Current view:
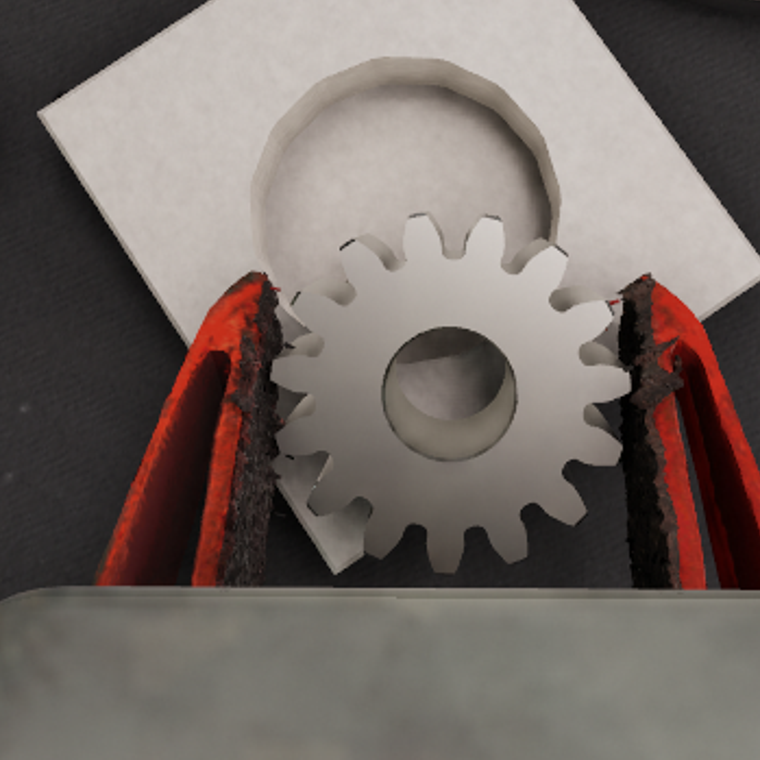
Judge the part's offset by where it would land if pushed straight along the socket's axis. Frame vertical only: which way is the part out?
Toward the bottom
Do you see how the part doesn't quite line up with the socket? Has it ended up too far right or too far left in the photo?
It's ended up too far right.
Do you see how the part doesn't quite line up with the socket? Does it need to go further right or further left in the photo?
It needs to go further left.
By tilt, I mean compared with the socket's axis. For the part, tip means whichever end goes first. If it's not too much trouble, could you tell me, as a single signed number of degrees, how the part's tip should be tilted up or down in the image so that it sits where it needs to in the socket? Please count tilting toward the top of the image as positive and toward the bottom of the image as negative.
-9.6°
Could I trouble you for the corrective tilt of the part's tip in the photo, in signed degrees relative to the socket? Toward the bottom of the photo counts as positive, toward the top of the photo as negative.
+9.6°
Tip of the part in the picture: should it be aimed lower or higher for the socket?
lower
